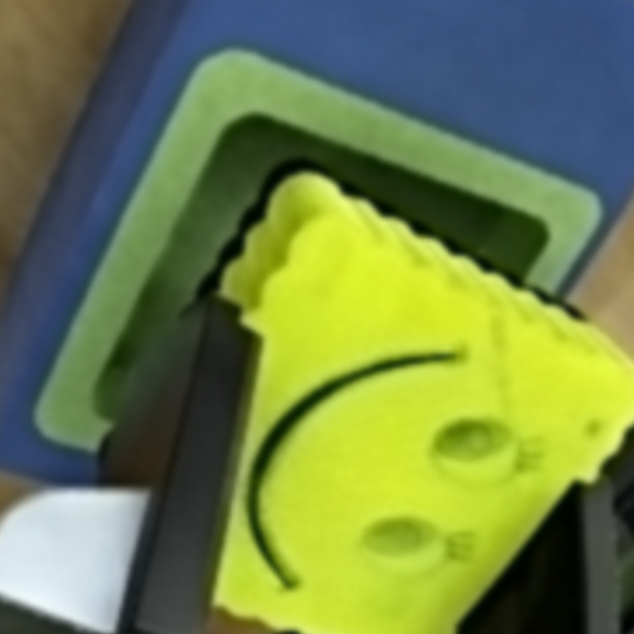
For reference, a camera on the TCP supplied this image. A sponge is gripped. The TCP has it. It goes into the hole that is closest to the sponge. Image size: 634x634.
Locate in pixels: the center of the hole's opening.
(322, 324)
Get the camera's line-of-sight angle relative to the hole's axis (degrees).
41 degrees
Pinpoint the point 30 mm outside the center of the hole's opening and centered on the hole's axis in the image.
(390, 481)
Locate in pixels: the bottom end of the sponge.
(346, 394)
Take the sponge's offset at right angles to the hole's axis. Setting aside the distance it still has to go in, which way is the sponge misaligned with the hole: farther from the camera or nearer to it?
Farther
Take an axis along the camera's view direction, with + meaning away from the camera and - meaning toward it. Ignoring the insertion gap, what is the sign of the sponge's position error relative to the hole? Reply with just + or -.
+
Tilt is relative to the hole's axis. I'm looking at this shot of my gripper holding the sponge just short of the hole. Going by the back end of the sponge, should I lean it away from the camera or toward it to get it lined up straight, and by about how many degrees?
Away from the camera, 13°
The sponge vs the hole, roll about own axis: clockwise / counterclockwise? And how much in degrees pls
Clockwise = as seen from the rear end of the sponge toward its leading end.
Clockwise, 7 degrees
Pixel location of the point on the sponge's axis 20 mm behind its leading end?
(383, 477)
